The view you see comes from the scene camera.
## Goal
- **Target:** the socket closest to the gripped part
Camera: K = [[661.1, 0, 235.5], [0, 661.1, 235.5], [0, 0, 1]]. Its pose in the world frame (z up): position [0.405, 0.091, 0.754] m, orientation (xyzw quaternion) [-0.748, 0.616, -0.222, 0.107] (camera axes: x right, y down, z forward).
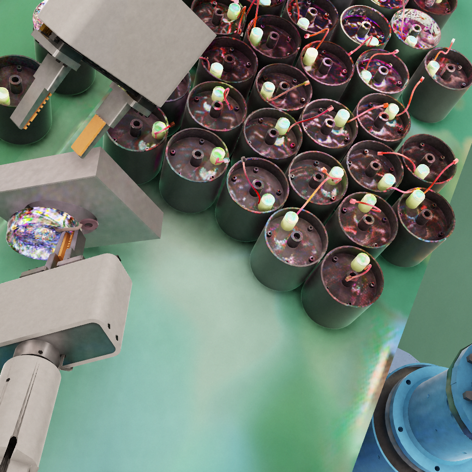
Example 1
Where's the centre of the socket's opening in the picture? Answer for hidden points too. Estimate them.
(61, 218)
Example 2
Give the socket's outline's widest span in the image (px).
76
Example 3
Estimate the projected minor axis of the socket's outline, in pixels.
33
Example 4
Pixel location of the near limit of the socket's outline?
(65, 201)
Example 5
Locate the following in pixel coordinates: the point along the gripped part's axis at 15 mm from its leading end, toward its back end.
(43, 238)
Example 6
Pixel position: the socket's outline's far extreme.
(57, 233)
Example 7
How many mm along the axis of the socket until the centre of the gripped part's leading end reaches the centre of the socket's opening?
6.4 mm
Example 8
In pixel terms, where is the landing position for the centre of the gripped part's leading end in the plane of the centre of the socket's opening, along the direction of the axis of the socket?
(46, 220)
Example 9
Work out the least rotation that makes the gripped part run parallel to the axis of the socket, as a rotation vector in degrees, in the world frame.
[1, -7, -4]
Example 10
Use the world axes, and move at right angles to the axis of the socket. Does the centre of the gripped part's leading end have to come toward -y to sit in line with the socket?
Yes
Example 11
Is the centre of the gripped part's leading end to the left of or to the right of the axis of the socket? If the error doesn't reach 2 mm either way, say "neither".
Left
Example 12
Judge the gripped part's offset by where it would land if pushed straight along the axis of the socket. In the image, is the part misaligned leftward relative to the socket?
Yes
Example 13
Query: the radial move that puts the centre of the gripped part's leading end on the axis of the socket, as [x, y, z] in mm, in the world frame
[1.4, -15.6, 10.1]
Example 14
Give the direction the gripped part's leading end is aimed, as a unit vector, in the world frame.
[0.98, 0.17, -0.13]
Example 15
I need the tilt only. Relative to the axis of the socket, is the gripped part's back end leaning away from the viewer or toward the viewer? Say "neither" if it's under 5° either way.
Toward
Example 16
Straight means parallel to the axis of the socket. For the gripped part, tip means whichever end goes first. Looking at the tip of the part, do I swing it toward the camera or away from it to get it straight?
Toward
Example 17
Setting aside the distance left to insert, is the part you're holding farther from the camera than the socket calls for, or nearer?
Farther
